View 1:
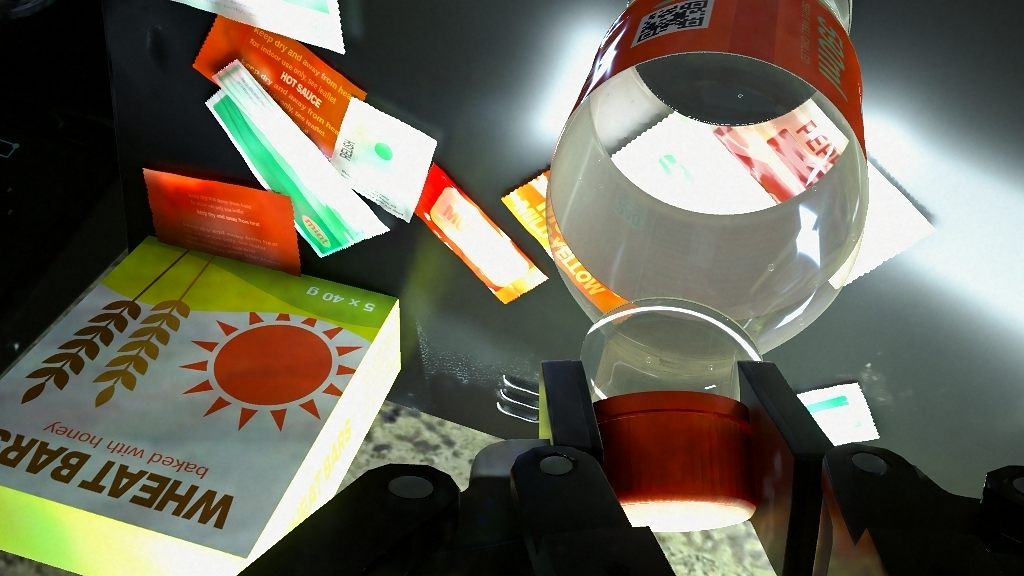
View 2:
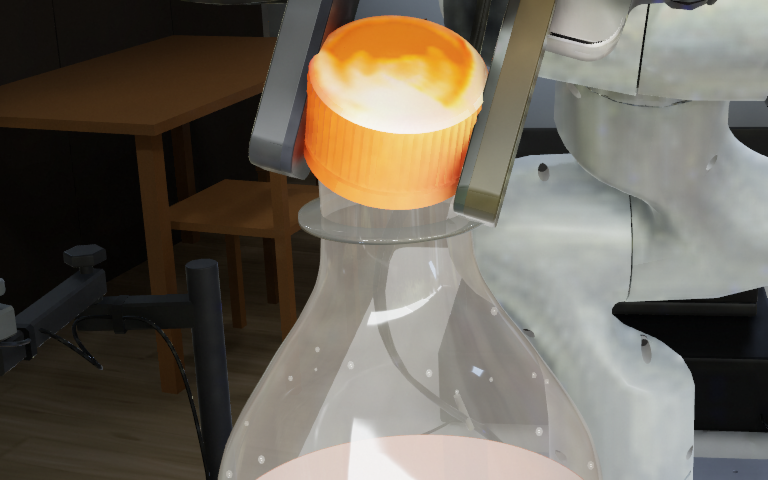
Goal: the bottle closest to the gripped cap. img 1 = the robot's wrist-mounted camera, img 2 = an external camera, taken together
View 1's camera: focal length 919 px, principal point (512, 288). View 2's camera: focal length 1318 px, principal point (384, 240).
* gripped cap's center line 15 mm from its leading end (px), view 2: (398, 76)
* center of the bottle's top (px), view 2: (395, 206)
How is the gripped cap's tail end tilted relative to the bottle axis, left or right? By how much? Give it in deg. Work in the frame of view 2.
right, 6.6°
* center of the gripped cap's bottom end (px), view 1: (661, 417)
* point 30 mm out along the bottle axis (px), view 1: (646, 505)
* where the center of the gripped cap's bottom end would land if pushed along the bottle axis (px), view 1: (668, 376)
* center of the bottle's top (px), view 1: (669, 375)
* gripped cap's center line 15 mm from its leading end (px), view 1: (666, 506)
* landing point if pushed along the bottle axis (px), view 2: (394, 206)
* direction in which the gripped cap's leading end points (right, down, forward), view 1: [0.02, -0.91, 0.42]
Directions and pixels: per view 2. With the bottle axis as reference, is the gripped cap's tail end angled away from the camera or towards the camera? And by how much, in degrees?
towards, 29.4°
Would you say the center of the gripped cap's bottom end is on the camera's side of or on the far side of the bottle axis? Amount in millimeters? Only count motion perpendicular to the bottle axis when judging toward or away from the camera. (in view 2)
0 mm
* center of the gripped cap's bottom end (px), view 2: (391, 146)
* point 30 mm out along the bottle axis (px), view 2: (386, 28)
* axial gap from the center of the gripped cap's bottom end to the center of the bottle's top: 10 mm
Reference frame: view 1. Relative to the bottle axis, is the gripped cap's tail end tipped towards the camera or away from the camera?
away
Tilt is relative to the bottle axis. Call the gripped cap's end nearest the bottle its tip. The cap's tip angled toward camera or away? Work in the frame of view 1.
toward
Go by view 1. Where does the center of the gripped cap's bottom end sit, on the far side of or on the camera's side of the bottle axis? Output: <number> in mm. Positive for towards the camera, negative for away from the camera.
0
